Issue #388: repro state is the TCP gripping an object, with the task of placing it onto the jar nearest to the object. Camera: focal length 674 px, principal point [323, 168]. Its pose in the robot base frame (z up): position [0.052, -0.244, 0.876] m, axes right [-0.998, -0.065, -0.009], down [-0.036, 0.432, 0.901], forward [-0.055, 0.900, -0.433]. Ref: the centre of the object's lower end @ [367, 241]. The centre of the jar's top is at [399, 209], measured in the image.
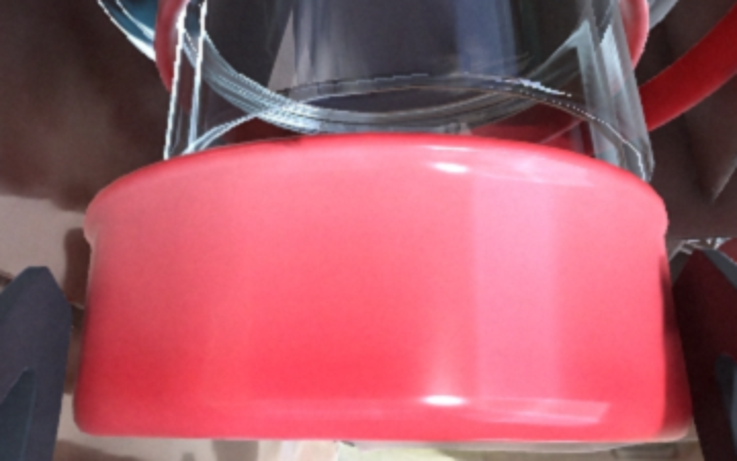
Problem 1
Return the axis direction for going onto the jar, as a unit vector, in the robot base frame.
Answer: [0.00, 0.00, -1.00]
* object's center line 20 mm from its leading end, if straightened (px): [369, 341]

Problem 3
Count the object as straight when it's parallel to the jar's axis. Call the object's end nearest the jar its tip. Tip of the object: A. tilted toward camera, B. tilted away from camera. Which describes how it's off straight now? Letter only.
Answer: A

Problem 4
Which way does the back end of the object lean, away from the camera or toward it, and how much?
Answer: Away from the camera, 4.5 degrees.

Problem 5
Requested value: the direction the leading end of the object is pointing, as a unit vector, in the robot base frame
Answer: [0.01, -0.08, -1.00]
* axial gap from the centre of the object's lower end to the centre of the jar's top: 8 mm
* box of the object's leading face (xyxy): [86, 130, 663, 292]
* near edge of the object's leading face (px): [354, 130]
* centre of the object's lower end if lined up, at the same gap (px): [400, 244]
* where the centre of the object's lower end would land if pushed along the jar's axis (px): [366, 206]
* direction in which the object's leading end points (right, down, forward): [0.01, -0.93, 0.36]
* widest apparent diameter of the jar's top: 490 px
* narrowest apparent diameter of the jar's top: 193 px
